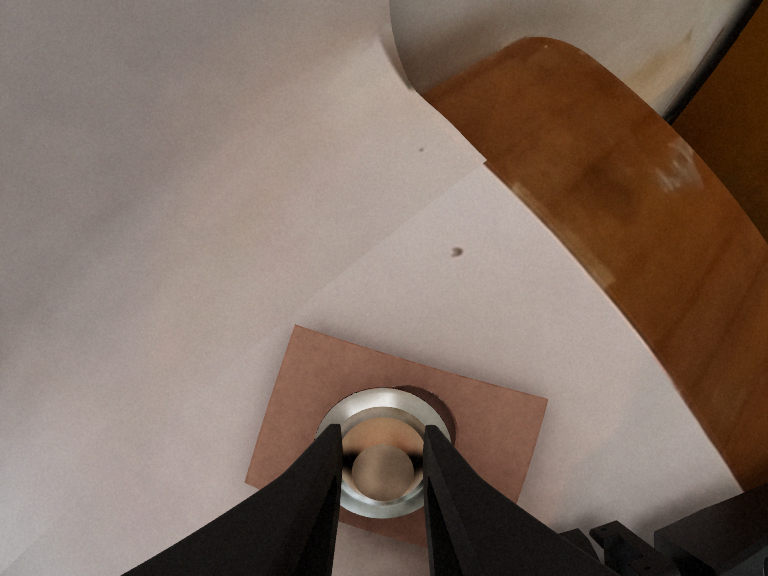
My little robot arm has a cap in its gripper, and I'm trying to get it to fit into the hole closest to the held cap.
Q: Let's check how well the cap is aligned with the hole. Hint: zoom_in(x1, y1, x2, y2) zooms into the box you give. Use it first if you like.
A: zoom_in(290, 350, 510, 570)
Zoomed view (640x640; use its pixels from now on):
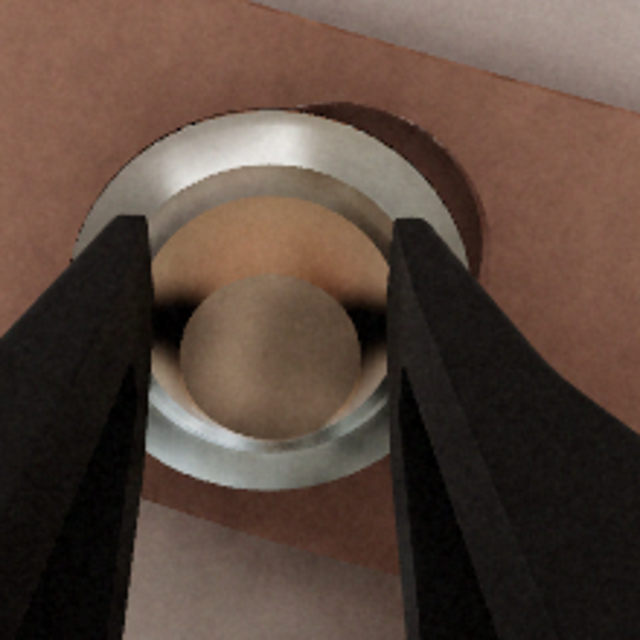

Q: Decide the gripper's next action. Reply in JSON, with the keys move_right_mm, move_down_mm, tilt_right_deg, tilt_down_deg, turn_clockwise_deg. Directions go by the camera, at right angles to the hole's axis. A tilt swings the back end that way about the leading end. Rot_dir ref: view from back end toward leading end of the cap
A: {"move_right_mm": 6.3, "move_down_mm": -0.4, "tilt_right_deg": -5, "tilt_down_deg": -6, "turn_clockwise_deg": 0}

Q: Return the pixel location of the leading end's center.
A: (269,303)

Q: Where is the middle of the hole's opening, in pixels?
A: (332,258)

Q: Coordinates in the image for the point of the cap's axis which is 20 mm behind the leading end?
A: (270,358)

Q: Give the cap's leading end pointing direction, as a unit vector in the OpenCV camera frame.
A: [-0.01, 0.16, 0.99]

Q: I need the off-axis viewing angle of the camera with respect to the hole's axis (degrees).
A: 7°

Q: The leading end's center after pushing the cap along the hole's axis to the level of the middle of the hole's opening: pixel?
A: (289,261)
